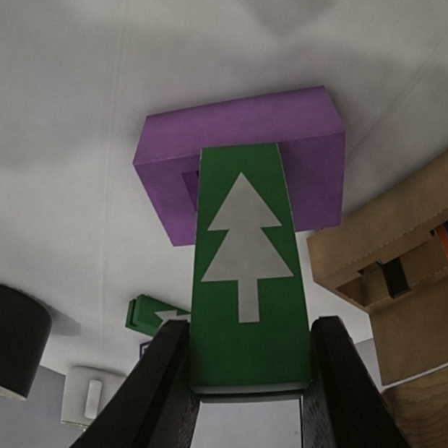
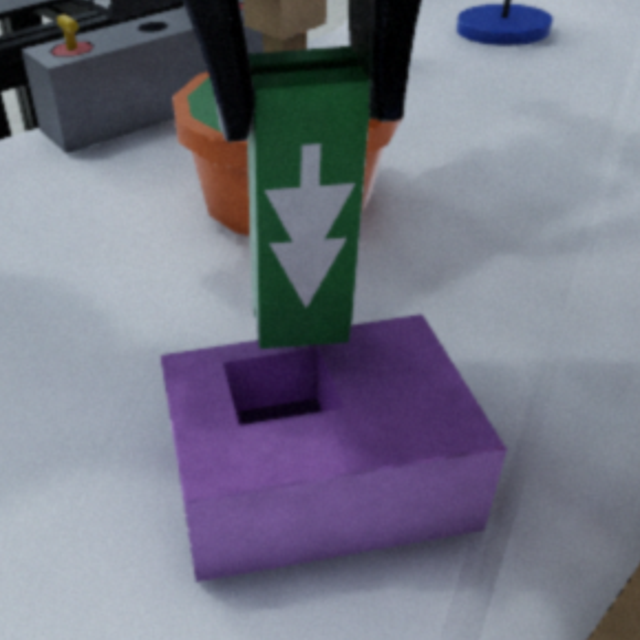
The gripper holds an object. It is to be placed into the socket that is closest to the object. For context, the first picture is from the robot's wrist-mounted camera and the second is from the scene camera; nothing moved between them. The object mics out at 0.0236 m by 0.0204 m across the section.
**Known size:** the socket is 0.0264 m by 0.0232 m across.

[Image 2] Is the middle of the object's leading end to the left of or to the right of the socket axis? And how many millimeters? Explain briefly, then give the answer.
Leading end at (299, 322), socket at (281, 384)
Gap along the axis ≈ 6.5 mm
Pushed straight in, it lands at (299, 341)
Its miss has a component of 17.9 px right
Scale that way ≈ 3.79 px/mm
Offset = 17.9 / 3.79 = 4.7 mm
Answer: 4.7 mm right
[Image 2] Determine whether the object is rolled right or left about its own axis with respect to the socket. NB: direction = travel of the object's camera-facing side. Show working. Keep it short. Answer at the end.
Across its leading end, its midline runs from (255, 326) to (343, 319)
Matched to the socket, that would run from (256, 329) to (341, 316)
So it's rolled about 6° left
Answer: left
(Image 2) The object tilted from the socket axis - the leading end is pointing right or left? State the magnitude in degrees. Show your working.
Leading end at (299, 322)
50 mm back along its center line: (303, 152)
If it were straight, that would be at (300, 152)
The difference has a component of 2.5 px right
At about 4.46 px/mm, that's 2.5 / 4.46 = 0.6 mm
Its back end leans asin(0.6 / 50) = 1° that way, so its leading end points left
Answer: 1° left
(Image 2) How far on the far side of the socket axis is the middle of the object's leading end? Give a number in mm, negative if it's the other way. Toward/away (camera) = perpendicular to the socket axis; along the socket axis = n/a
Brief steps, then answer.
Image 2: leading end at (299, 322), socket at (281, 384)
Image 1: leading end at (240, 168), socket at (223, 190)
Let g be the gap along the axis, d the offset away from image 2's camera, and s the offset to the right in image 2
s ≈ 4.7 mm
In image 2 it looks 16.5 mm out along the axis: 0.72 g + 0.7 d - 0.01 s = 16.5
In image 1 it looks -7.3 mm out along the axis: 0.71 g - 0.71 d + 0.03 s = -7.3
Solving: g = 6.5 mm, d = 17.0 mm
Answer: 17.0
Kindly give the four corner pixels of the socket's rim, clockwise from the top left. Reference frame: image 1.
(181, 173), (254, 162), (262, 206), (196, 215)
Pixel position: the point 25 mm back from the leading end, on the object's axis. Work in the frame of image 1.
(244, 228)
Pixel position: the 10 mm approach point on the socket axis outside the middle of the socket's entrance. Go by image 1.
(223, 210)
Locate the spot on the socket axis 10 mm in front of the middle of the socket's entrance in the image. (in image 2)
(280, 355)
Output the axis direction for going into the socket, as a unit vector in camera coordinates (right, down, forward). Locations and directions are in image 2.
[0.07, 0.78, 0.63]
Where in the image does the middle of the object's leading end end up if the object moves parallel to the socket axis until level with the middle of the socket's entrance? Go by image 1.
(240, 155)
